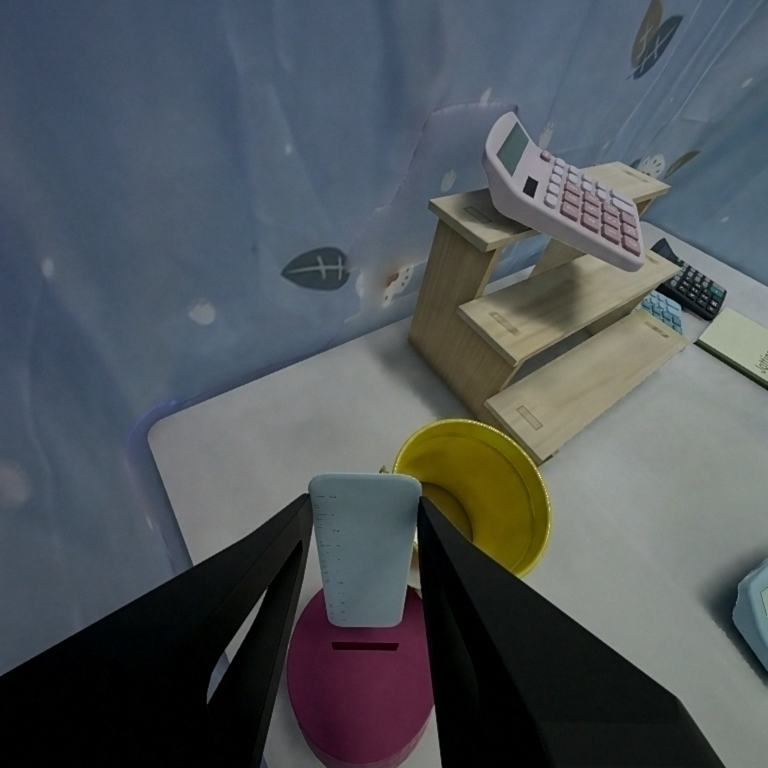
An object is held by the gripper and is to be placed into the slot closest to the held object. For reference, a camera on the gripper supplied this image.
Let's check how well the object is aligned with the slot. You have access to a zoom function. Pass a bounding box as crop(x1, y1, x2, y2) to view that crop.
crop(230, 370, 560, 700)
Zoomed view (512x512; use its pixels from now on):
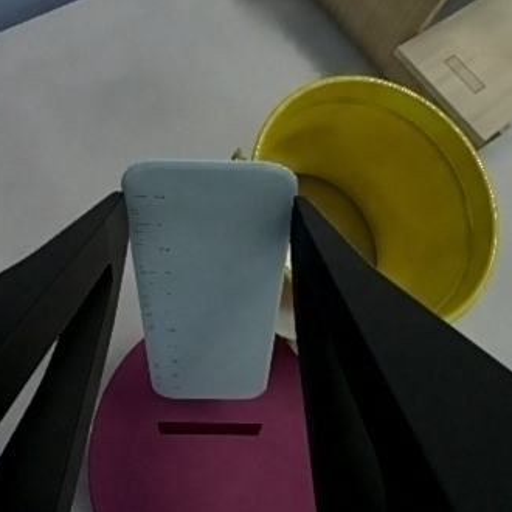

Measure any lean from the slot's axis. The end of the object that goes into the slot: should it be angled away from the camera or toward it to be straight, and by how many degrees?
Toward the camera, 3°

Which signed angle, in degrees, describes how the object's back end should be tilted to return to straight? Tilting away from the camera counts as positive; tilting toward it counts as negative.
+3°

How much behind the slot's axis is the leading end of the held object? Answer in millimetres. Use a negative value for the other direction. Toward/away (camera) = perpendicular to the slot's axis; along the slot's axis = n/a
-3.0

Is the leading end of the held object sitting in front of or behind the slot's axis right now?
in front

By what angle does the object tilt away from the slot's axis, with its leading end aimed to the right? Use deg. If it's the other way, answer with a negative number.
-1
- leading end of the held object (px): [209, 397]
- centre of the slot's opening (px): [209, 428]
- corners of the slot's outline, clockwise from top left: [157, 421], [261, 423], [261, 435], [156, 434]
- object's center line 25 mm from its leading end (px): [209, 365]
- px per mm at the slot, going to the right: 2.6
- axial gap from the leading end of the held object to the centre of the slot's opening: 33.1 mm
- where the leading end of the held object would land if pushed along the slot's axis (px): [210, 438]
